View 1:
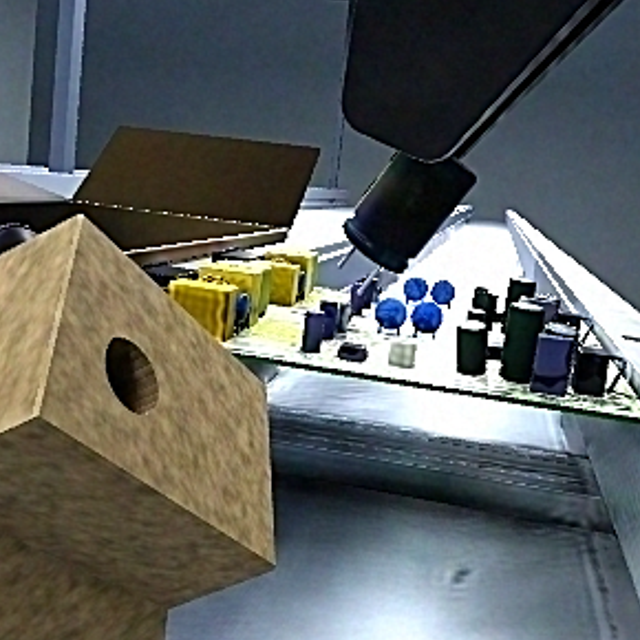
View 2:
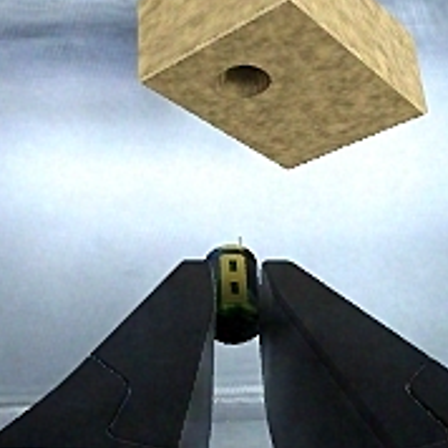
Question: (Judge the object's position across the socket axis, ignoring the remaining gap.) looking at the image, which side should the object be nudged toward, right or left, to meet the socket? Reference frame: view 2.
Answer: right

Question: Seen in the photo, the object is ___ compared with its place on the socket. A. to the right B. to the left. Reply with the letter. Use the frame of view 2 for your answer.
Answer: B

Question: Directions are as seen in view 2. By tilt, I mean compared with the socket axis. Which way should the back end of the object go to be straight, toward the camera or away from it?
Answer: Away from the camera, by 26°.

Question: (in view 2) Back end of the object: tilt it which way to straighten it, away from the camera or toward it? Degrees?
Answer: Away from the camera, 26°

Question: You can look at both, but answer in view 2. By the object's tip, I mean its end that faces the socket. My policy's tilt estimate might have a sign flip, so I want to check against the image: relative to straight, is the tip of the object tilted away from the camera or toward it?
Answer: The tip is tilted away from the camera.
